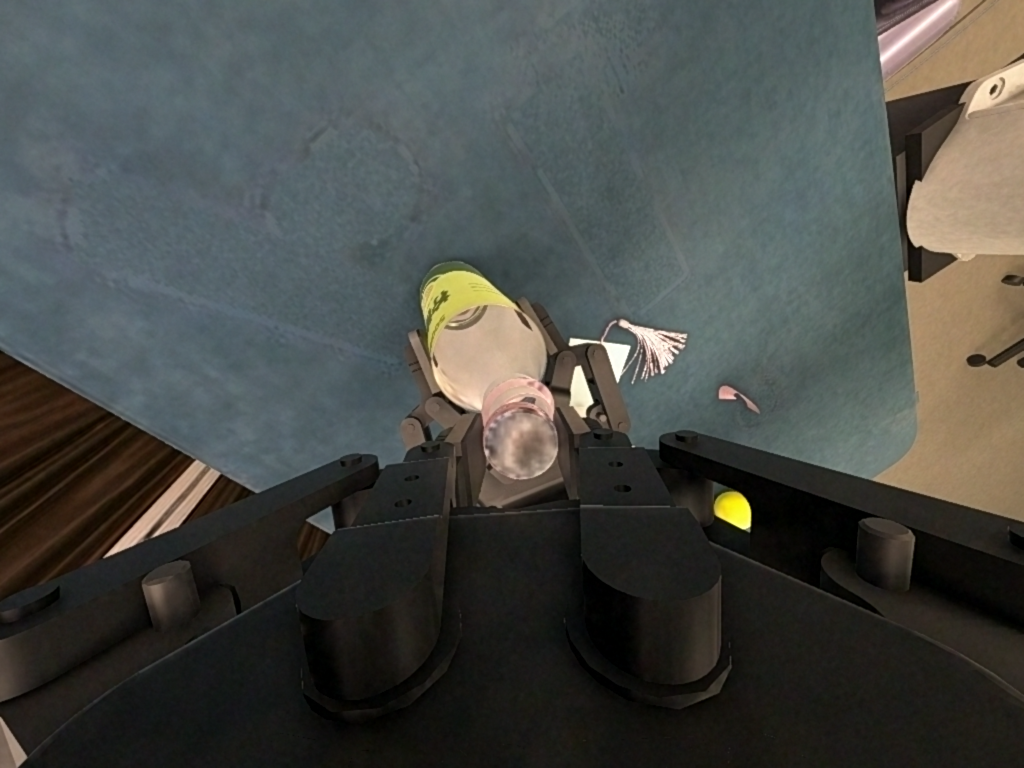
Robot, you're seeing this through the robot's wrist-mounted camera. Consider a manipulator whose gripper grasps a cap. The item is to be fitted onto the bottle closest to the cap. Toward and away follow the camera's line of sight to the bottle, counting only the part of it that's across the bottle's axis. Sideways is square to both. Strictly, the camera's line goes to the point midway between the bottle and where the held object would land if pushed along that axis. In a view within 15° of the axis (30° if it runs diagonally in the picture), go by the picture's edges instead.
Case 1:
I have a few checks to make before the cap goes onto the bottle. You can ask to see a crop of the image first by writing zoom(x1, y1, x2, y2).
zoom(430, 380, 580, 530)
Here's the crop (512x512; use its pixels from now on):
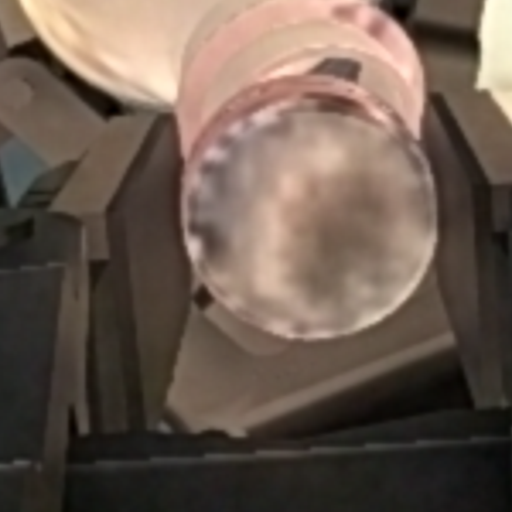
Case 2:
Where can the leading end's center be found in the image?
(306, 195)
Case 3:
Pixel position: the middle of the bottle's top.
(319, 140)
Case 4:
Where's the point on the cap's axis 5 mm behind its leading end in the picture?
(306, 209)
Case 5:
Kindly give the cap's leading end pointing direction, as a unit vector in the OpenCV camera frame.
[0.02, -0.17, 0.98]
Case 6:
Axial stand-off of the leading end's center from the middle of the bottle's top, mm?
6.3 mm
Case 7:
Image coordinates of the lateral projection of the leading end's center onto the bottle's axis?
(332, 168)
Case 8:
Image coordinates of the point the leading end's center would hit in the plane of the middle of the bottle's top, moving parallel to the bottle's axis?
(294, 165)
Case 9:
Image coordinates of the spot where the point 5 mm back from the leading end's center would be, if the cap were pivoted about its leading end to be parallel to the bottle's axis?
(316, 220)
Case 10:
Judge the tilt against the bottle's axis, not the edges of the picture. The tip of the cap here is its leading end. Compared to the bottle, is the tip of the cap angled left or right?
Right.
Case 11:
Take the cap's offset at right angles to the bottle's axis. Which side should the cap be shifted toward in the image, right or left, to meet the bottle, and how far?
Right, 3.9 mm
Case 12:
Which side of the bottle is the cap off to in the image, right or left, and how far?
Left, 3.9 mm
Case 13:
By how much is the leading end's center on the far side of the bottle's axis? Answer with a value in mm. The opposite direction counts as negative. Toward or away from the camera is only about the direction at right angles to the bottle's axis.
1.9
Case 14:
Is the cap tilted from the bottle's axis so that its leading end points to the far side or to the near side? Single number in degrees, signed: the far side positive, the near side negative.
19
